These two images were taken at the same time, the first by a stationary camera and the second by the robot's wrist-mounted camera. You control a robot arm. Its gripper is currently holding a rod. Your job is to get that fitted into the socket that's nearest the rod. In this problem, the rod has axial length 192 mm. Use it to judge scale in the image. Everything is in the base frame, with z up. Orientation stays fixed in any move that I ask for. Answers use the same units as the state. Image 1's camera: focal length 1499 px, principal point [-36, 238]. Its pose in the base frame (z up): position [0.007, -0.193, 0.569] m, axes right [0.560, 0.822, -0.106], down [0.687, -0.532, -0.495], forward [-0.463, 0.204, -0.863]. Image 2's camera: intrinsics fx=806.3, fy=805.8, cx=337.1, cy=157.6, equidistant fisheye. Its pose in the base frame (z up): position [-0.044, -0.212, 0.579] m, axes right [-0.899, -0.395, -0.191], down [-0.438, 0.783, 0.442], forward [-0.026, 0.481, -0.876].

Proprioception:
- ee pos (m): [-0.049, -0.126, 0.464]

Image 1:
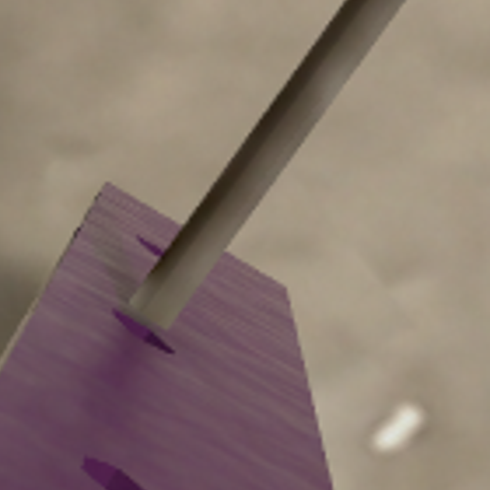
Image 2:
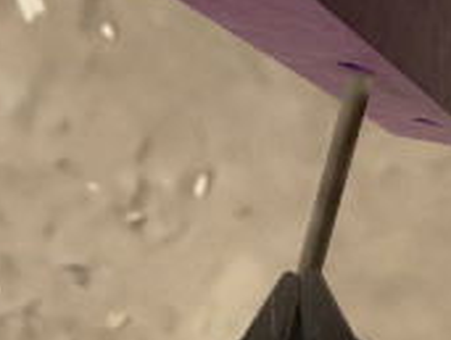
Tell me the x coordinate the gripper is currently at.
-0.049 m
